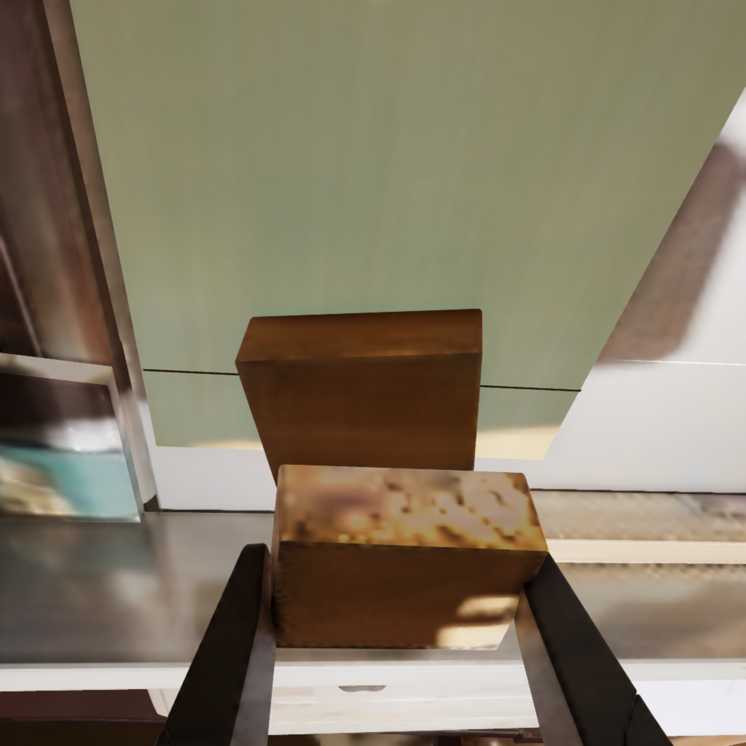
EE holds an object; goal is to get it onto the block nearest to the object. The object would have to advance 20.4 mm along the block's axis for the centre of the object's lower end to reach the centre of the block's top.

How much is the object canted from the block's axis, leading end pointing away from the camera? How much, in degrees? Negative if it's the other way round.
0
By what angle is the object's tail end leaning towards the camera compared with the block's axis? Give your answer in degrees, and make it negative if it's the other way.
0
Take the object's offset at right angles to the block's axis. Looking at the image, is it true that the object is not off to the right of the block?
No
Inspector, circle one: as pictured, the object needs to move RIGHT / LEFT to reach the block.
Left
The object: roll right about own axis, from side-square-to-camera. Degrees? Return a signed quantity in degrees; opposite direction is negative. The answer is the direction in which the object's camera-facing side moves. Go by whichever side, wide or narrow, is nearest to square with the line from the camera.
10
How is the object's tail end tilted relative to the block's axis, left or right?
left
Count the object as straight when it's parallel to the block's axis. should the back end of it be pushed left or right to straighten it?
right
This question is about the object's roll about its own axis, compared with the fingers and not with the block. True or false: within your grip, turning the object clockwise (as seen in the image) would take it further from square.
True
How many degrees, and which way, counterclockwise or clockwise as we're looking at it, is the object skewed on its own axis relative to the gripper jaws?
11 degrees clockwise
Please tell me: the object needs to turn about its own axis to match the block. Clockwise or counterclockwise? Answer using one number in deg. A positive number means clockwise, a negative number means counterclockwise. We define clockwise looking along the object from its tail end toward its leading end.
-12
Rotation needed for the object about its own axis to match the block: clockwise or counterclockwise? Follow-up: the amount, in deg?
counterclockwise, 12°
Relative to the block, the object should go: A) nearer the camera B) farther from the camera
A
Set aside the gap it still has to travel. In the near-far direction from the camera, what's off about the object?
It's too far from the camera.
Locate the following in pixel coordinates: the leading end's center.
[389, 527]
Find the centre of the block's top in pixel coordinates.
[367, 426]
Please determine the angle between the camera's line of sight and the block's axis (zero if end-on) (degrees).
55°
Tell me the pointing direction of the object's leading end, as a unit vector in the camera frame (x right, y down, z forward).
[-0.03, -0.77, 0.64]
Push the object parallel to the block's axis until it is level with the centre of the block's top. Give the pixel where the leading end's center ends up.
[382, 440]
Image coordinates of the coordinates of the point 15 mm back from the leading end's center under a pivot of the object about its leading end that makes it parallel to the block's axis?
[395, 601]
